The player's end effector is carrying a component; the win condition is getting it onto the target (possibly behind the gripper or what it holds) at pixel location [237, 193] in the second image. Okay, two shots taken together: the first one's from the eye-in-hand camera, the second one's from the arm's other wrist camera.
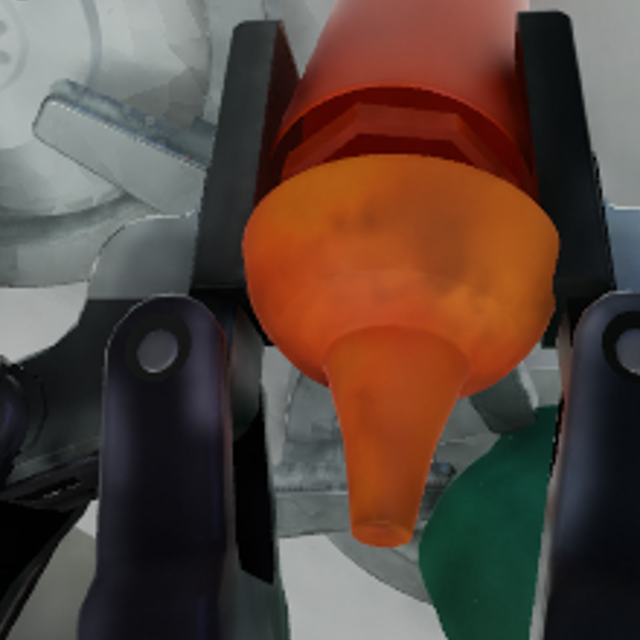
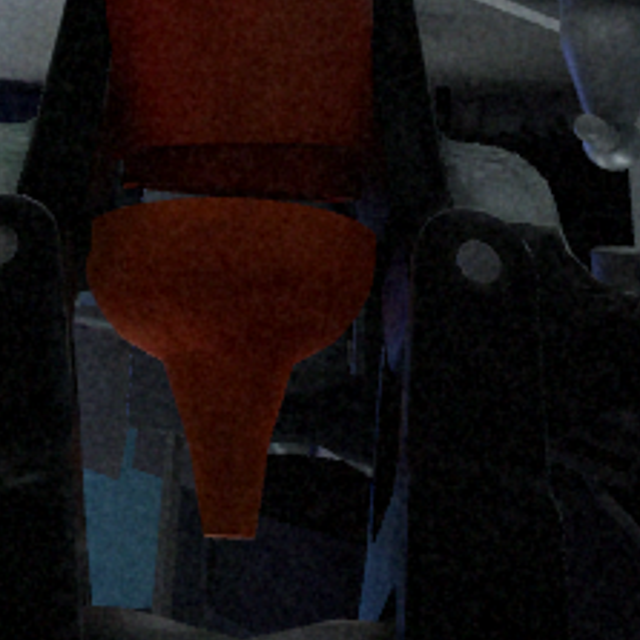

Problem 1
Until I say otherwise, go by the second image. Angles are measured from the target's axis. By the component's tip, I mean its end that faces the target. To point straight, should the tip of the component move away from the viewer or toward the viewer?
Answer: toward
